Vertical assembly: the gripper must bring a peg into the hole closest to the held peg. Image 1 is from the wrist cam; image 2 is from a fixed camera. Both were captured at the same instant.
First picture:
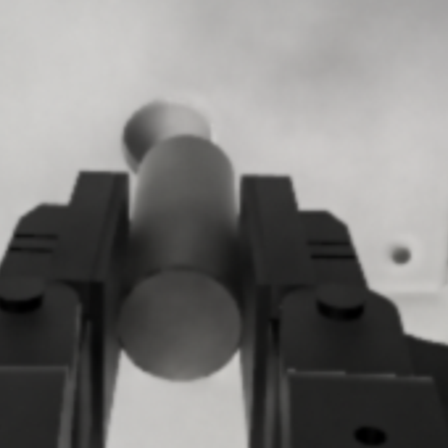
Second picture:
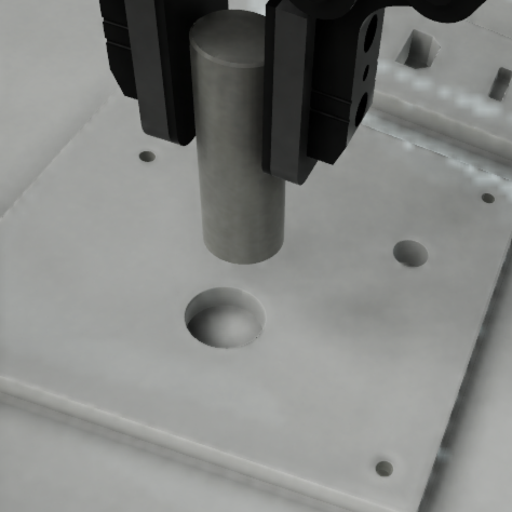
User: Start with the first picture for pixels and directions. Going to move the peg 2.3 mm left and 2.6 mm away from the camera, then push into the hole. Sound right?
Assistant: No. Swing the peg's rear end 3.5° right, pivoting on its leading end. Then make that move, and guide it straight in.
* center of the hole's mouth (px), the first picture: [168, 143]
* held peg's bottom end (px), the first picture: [186, 180]
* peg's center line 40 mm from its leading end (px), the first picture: [181, 290]
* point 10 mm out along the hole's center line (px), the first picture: [170, 162]
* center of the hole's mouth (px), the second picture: [225, 316]
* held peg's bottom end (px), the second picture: [244, 237]
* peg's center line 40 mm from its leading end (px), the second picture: [240, 81]
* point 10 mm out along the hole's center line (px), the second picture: [226, 289]
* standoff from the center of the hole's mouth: 25.5 mm
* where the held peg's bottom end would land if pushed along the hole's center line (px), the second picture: [239, 310]
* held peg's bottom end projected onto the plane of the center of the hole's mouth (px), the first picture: [179, 128]
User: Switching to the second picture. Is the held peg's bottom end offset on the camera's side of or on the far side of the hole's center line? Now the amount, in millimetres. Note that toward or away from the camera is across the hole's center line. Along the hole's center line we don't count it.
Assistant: far side, 1.9 mm
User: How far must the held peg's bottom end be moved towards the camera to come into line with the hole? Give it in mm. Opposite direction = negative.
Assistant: 1.9
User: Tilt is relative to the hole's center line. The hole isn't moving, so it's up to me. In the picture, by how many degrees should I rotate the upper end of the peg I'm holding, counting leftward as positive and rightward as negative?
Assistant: -3.0°
